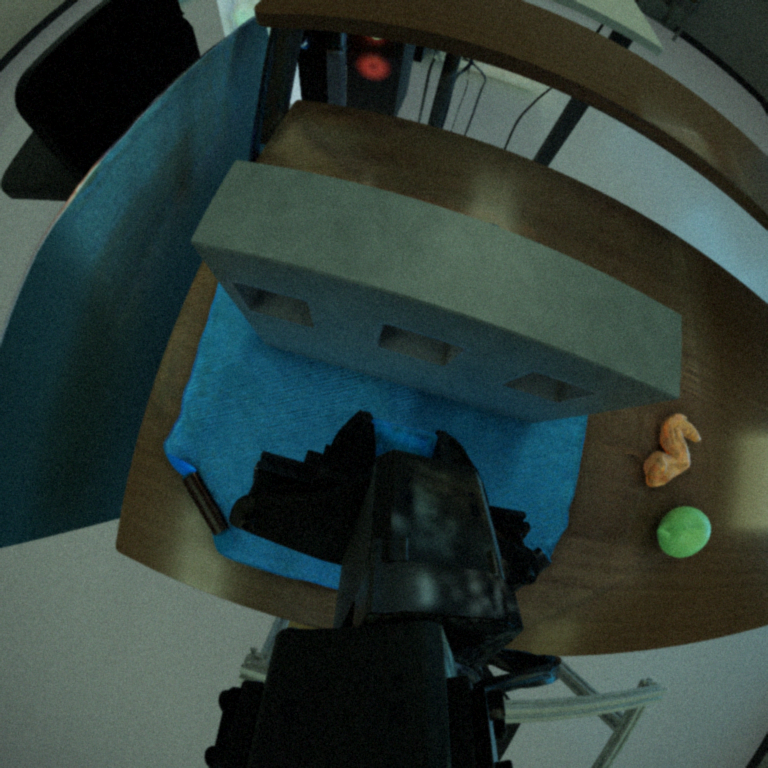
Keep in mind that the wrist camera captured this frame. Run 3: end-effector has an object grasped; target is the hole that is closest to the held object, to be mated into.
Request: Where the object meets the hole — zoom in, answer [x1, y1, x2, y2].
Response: [300, 250, 490, 440]
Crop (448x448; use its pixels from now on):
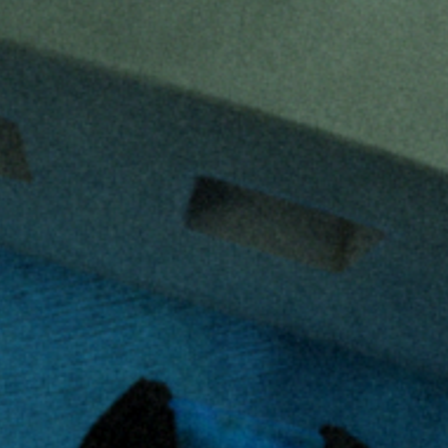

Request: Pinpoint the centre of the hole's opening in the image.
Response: [276, 229]

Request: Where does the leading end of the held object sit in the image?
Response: [236, 411]

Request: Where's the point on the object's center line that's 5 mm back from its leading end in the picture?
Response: [229, 437]

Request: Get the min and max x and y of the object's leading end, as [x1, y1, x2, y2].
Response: [156, 389, 330, 436]

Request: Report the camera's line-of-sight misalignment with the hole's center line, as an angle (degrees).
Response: 73 deg

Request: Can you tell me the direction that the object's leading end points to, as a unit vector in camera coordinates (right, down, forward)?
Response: [0.26, -0.96, 0.08]

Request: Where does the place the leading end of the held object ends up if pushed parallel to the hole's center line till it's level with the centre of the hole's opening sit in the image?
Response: [282, 243]

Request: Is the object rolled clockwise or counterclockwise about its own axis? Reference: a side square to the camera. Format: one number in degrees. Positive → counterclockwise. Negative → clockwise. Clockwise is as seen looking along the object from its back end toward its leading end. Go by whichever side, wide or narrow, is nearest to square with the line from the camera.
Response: -10

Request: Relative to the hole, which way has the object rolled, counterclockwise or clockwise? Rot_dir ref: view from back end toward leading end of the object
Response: Clockwise

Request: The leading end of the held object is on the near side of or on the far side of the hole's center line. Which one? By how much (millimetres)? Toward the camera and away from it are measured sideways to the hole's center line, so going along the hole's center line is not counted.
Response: Far side, 7.7 mm

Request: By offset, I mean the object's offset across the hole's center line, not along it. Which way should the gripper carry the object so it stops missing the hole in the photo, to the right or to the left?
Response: It should carry it to the left.

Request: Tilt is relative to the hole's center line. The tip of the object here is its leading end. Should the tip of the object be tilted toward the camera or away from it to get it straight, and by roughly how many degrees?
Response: Away from the camera, 6°

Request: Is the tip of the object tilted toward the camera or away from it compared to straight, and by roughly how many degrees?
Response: Toward the camera, 6°

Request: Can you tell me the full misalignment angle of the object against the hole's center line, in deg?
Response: 6 deg
